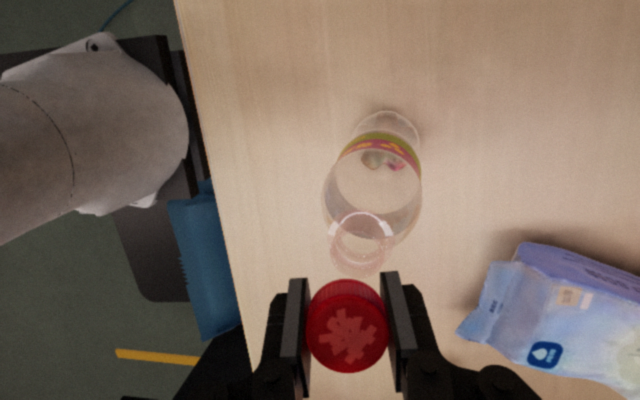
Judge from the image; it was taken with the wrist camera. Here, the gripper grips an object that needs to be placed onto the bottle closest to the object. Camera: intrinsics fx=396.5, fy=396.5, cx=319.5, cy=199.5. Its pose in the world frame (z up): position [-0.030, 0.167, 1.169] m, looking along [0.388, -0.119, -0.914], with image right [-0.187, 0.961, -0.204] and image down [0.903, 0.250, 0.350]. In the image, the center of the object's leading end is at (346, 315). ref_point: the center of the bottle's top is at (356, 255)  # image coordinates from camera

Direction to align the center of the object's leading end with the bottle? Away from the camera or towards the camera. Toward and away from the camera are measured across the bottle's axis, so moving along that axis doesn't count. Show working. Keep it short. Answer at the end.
Leading end at (346, 315), bottle at (356, 255)
Gap along the axis ≈ 35.0 mm
Pushed straight on, it lands at (357, 268)
Its miss has a component of 13.1 px away from the camera
Scale that way ≈ 1.9 px/mm
Offset = 13.1 / 1.9 = 6.9 mm
So: Towards
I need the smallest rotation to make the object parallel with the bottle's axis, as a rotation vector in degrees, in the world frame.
[6, 15, 0]
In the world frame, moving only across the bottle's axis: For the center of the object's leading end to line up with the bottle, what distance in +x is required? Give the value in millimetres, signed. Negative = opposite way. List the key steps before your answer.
Move right ≈ -1.8 mm, along [-0.02, 1.00, 0.00]
Move away from the camera ≈ -6.9 mm, along [1.00, 0.02, 0.00]
x: -1.8 × -0.02 + -6.9 × 1.0 = -6.9 mm
So: -6.9
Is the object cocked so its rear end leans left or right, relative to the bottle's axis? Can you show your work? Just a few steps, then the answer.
Leading end at (346, 315)
10 mm back along its center line: (347, 327)
If it were straight, that would be at (342, 332)
The difference has a component of 3.1 px right
At about 2.83 px/mm, that's 3.1 / 2.83 = 1.1 mm
Its rear end leans asin(1.1 / 10) = 6° that way, so its leading end points left
So: Right
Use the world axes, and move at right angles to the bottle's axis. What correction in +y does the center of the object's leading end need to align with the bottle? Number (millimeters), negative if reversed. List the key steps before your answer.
Move right ≈ -1.8 mm, along [-0.02, 1.00, 0.00]
Move away from the camera ≈ -6.9 mm, along [1.00, 0.02, 0.00]
y: -1.8 × 1.0 + -6.9 × 0.02 = -1.9 mm
So: -1.9
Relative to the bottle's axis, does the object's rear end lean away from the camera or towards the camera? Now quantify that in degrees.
15 degrees towards
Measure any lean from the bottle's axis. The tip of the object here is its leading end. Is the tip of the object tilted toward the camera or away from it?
away
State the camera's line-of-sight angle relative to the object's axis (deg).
23
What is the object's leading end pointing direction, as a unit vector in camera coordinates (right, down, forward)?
[0.05, -0.13, 0.99]
